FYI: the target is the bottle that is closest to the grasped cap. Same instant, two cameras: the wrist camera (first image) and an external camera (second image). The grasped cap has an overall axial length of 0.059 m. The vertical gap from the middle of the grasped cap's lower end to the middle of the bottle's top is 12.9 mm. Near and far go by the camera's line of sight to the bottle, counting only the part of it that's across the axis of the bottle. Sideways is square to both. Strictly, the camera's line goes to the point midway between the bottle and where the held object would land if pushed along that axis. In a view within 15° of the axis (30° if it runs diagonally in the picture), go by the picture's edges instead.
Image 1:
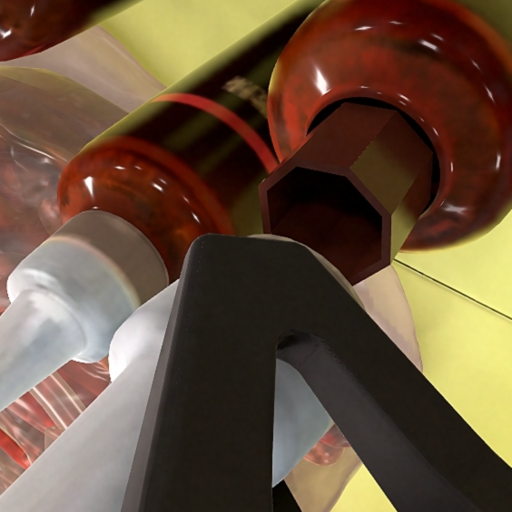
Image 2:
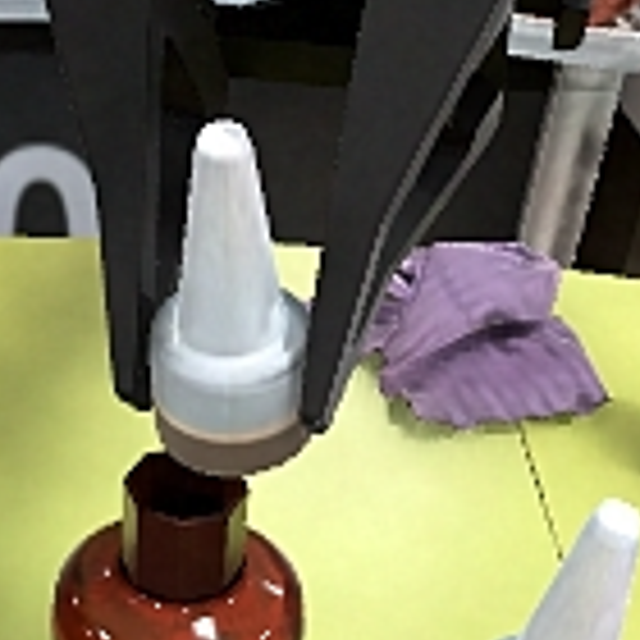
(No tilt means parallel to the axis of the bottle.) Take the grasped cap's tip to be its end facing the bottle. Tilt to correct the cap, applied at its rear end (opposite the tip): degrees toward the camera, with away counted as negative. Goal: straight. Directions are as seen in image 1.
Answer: -5°
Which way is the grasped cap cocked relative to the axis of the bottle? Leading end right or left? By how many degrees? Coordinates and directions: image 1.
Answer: right, 10 degrees
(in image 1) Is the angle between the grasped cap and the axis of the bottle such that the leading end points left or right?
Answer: right
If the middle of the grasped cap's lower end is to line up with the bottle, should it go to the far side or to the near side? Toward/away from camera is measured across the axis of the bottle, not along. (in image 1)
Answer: near side
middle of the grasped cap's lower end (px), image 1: (288, 323)
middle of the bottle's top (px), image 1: (323, 224)
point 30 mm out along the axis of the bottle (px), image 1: (213, 364)
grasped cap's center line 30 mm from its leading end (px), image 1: (135, 459)
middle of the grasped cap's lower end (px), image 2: (236, 418)
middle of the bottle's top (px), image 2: (186, 484)
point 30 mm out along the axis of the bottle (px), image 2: (195, 343)
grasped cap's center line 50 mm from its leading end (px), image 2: (223, 179)
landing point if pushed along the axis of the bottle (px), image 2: (230, 475)
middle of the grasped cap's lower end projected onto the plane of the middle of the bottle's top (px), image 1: (327, 269)
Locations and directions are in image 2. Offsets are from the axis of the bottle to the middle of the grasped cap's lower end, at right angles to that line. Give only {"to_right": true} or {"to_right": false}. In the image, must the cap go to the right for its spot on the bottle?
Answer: {"to_right": false}
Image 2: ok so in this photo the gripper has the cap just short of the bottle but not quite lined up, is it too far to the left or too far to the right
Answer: too far to the right
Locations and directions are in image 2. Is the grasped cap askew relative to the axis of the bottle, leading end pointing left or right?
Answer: right
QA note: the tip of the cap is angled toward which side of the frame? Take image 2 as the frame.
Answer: Right
